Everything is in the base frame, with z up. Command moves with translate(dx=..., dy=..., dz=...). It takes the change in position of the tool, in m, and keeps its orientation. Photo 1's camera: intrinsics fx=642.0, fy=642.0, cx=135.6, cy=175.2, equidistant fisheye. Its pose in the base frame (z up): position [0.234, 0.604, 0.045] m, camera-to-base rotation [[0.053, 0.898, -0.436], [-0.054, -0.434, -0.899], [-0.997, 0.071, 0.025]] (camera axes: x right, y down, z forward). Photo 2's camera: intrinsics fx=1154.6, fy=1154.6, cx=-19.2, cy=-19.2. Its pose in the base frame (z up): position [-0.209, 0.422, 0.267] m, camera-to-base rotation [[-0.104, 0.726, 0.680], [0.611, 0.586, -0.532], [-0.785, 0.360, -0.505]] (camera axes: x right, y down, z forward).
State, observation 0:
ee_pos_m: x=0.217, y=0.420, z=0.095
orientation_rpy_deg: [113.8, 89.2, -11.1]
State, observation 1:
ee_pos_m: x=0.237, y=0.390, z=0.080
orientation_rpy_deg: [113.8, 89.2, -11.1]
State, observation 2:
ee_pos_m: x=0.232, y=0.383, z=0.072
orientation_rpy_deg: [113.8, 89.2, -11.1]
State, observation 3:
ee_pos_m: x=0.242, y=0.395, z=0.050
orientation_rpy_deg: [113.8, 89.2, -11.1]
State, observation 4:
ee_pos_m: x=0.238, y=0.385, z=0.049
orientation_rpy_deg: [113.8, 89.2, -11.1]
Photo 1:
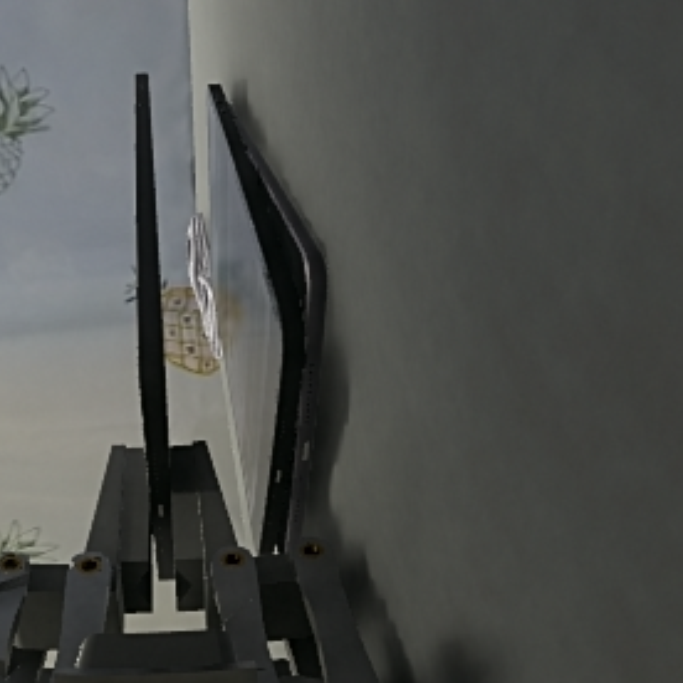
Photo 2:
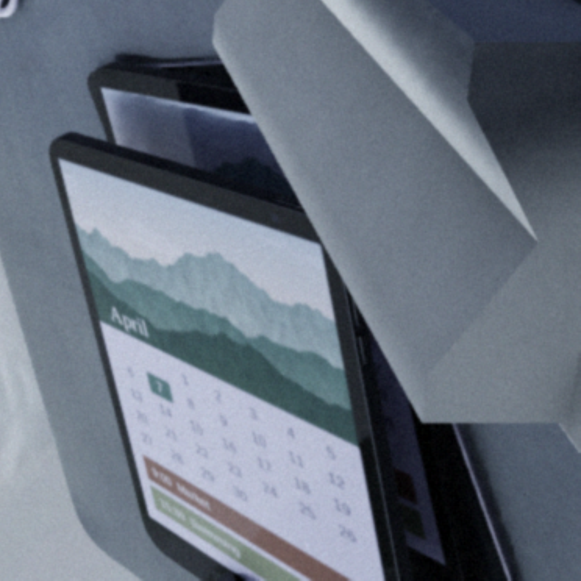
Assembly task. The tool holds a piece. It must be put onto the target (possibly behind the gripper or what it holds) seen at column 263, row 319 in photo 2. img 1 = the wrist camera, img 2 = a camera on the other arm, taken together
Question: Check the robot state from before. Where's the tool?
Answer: x=0.238, y=0.385, z=0.049
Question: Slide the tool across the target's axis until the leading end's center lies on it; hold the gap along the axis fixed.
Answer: translate(dx=-0.005, dy=-0.016, dz=0.000)
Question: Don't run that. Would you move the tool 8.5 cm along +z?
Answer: translate(dx=0.000, dy=0.000, dz=0.085)
